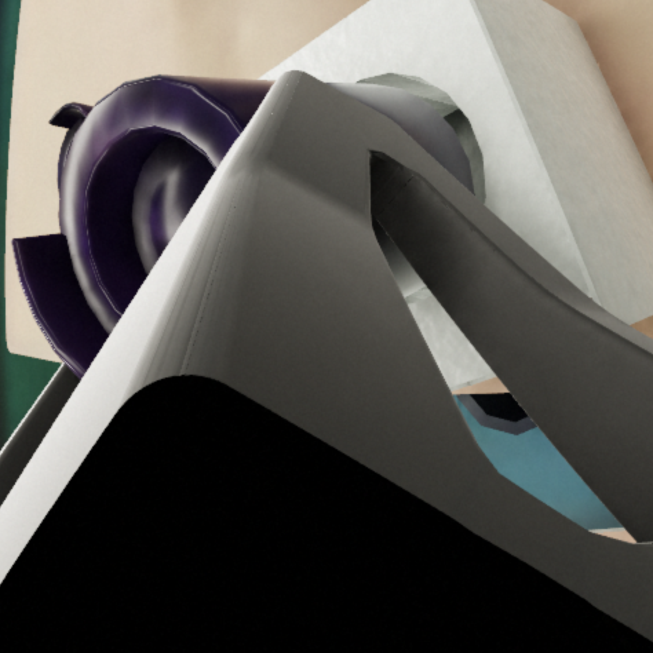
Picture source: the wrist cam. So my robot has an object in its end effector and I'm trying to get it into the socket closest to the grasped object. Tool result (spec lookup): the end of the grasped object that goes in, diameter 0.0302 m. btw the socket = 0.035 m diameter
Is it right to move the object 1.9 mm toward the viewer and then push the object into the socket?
No. That move goes the wrong way. Tilt the object's back end 9° toward the top of the picture and 10° away from the viewer, pivoting on its leading end. Move the object 1.9 mm away from the viewer. Then guide it straight in.
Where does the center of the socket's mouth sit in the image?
(379, 190)
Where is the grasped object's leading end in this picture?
(374, 191)
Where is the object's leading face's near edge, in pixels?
(476, 196)
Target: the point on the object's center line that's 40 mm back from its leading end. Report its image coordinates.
(177, 233)
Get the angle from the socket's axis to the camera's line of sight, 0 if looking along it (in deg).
37°
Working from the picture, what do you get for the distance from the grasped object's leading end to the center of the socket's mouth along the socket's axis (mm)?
3.8 mm
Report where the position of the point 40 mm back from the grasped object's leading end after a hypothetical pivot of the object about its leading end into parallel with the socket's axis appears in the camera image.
(135, 159)
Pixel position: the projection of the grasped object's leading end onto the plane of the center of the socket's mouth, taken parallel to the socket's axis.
(390, 192)
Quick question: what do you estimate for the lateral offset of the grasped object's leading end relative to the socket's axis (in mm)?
2.0 mm
